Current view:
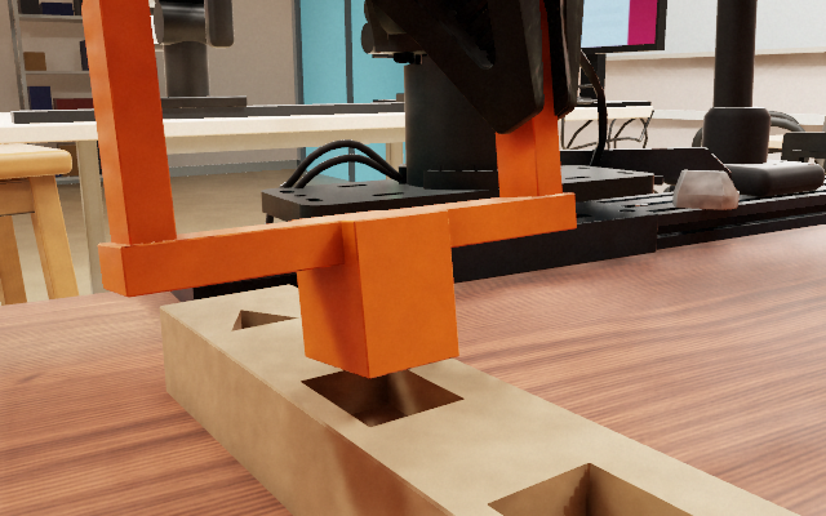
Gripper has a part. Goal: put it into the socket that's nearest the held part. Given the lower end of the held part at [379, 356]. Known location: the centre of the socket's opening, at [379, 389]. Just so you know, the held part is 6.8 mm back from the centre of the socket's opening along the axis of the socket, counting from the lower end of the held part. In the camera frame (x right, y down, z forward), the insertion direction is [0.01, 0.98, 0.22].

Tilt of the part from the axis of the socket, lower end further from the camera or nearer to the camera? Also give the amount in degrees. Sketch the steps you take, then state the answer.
If it were straight, the part would be seen about 70° from end-on
It's seen about 77° from end-on
Its upper end leans 77 - 70 = 7° further from the camera, so its lower end points nearer to the camera
Answer: 7° nearer

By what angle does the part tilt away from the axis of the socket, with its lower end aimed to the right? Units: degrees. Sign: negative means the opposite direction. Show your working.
Lower end at [379, 356]
50 mm back along its center line: [358, 120]
If it were straight, that would be at [375, 119]
The difference has a component of 17.7 px to the left
At about 4.93 px/mm, that's 17.7 / 4.93 = 3.6 mm
Its upper end leans asin(3.6 / 50) = 4° that way, so its lower end points to the right
Answer: 4

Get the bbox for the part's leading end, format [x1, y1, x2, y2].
[304, 338, 460, 379]

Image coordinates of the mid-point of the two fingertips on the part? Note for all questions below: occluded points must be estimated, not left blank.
[537, 111]

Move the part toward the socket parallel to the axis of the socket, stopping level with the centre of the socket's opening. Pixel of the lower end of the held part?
[380, 386]
